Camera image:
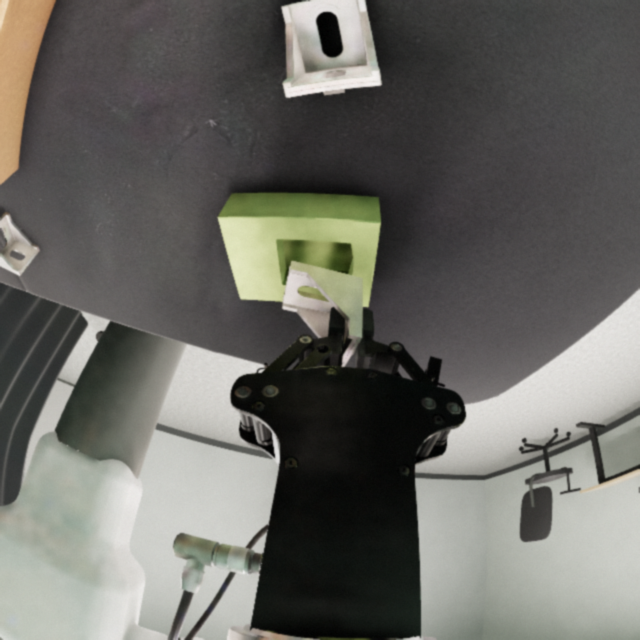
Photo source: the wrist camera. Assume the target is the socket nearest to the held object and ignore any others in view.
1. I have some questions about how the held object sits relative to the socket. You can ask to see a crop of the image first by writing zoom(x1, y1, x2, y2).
zoom(210, 160, 410, 360)
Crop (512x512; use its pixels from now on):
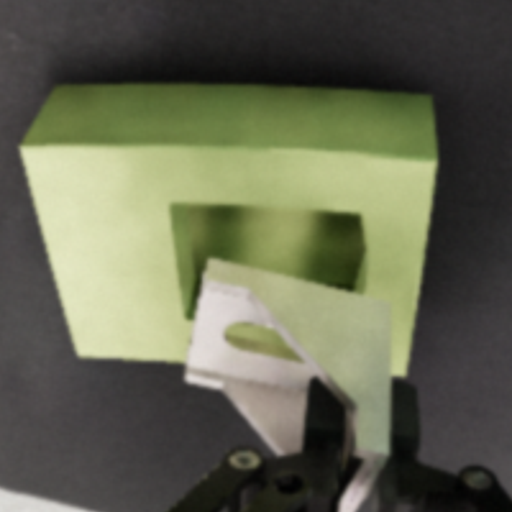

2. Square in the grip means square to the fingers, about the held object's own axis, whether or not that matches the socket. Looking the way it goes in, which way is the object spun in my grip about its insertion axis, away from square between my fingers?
Clockwise

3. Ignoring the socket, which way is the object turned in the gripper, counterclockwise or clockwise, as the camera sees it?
It's turned clockwise in the gripper.

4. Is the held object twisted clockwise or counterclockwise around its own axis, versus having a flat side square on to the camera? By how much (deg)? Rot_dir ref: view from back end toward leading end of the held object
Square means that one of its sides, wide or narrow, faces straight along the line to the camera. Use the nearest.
Clockwise, 8°

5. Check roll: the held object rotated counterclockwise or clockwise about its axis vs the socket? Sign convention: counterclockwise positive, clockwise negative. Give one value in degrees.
-13

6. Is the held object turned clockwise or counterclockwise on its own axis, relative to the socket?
Clockwise

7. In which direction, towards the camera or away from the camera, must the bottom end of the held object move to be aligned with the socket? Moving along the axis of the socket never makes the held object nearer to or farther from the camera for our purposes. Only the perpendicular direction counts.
Towards

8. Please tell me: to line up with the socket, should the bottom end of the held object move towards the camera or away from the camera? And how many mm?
Towards, 7 mm

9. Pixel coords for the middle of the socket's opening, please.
(270, 269)

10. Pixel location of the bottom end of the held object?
(287, 324)

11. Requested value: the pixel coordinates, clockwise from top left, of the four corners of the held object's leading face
(210, 295), (369, 330), (359, 352), (205, 318)

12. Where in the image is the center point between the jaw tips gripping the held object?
(359, 410)

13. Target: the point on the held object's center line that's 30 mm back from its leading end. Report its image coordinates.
(273, 434)

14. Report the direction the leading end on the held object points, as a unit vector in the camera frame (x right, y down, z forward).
[0.10, -0.80, 0.59]

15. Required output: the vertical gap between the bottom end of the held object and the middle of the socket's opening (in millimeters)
10 mm

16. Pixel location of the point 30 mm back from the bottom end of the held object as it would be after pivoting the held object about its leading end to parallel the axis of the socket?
(273, 432)

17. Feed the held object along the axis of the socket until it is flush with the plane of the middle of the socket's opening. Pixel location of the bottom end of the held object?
(290, 294)
